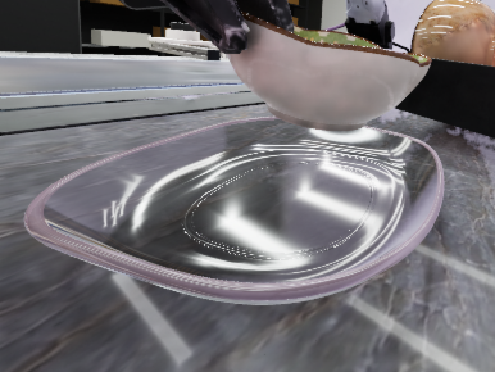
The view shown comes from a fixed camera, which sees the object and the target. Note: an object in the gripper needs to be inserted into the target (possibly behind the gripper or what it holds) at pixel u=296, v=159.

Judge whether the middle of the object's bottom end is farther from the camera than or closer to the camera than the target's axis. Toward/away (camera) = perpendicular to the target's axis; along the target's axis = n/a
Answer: Farther

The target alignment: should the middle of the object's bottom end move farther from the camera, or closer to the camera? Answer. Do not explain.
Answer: Closer

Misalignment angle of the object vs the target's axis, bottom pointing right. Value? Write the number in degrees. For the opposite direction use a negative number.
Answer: -8

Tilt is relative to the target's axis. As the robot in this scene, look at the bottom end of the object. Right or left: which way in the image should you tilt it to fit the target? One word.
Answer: right

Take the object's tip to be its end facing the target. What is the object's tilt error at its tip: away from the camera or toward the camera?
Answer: The tip is off by 5° away from the camera.

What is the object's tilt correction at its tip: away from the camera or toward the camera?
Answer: The tip needs 5° toward the camera.
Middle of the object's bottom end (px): [320, 112]
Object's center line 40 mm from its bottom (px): [337, 37]
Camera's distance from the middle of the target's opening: 14.6 cm
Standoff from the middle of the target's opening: 20.8 mm
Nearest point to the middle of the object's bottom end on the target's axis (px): [298, 117]
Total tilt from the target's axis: 9 degrees
